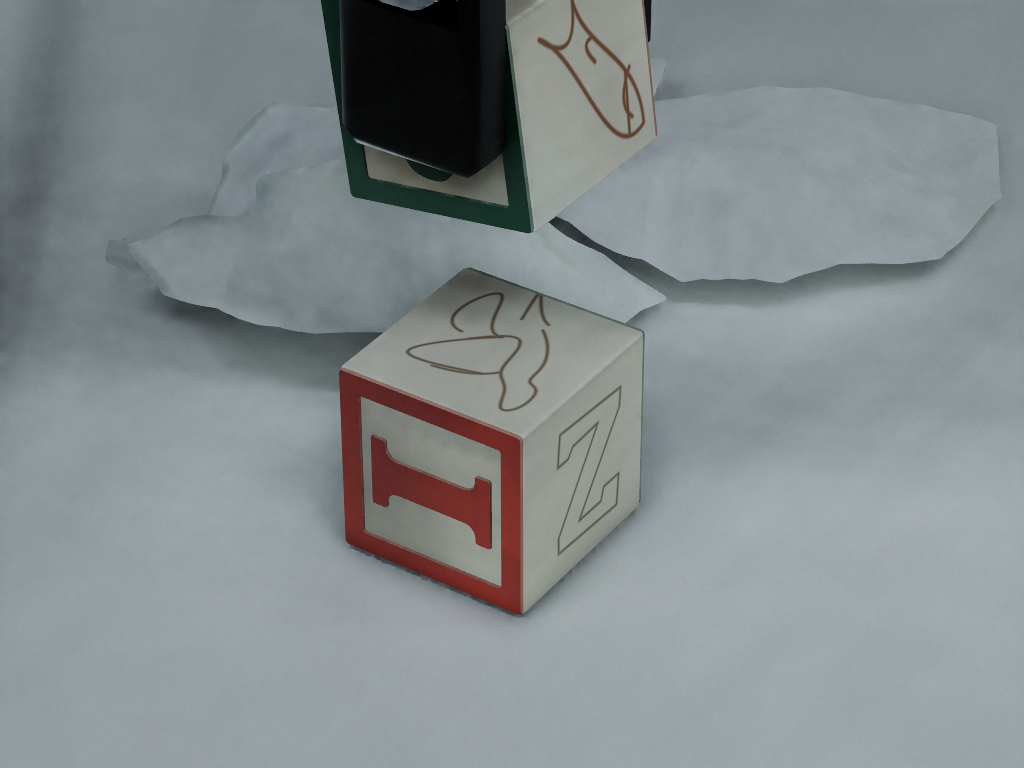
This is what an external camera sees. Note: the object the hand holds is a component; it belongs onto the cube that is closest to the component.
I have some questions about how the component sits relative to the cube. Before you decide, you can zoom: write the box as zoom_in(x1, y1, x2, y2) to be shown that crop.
zoom_in(290, 70, 820, 600)
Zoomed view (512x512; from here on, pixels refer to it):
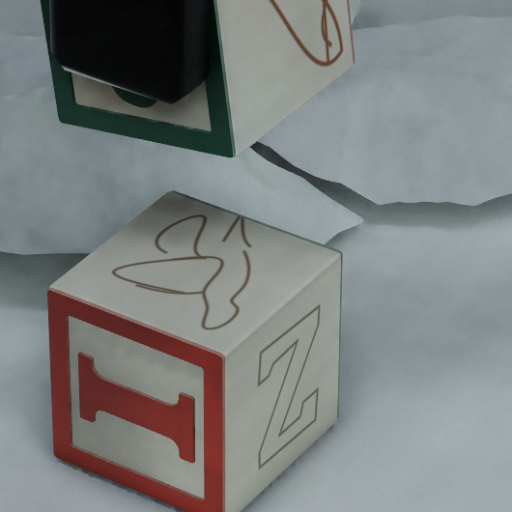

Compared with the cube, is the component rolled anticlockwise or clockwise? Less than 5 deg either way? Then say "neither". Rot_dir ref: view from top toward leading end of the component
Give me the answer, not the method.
neither

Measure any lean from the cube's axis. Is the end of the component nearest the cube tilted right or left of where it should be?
right

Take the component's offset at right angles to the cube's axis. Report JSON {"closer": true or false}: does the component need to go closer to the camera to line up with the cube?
{"closer": true}

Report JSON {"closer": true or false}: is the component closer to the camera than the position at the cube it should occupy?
{"closer": false}

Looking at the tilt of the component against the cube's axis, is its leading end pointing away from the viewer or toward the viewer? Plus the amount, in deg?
toward, 5 deg

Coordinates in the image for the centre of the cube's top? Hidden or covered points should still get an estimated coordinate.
[196, 268]

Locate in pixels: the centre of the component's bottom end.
[208, 94]

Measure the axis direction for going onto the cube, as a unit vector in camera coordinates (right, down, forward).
[0.00, 0.82, 0.57]

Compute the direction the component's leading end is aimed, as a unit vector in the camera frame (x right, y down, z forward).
[0.11, 0.86, 0.49]

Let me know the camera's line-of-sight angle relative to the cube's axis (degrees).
56 deg

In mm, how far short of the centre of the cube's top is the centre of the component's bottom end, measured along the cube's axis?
21.6 mm

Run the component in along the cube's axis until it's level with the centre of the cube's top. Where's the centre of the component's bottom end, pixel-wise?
[208, 224]
